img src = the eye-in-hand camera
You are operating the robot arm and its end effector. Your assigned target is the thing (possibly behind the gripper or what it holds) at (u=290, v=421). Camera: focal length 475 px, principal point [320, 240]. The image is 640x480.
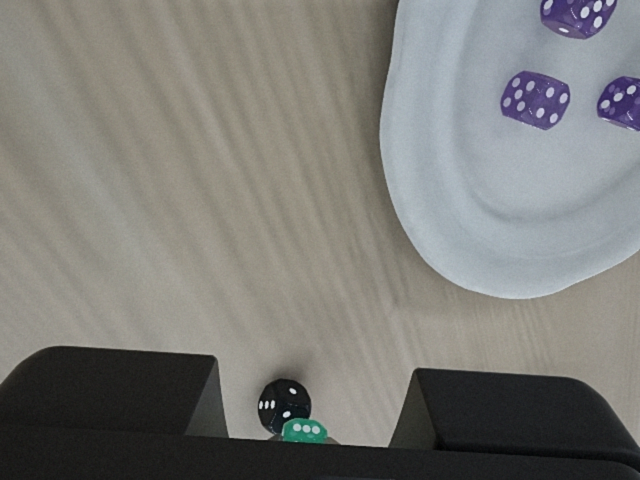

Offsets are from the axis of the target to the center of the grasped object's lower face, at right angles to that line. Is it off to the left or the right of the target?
right

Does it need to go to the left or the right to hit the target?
left

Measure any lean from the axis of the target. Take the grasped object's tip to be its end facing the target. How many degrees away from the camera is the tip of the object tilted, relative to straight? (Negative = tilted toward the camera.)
-3°

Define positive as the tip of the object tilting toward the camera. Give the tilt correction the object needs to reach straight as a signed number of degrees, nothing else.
-3

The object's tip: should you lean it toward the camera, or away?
away

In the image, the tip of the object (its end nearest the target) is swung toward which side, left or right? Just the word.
right
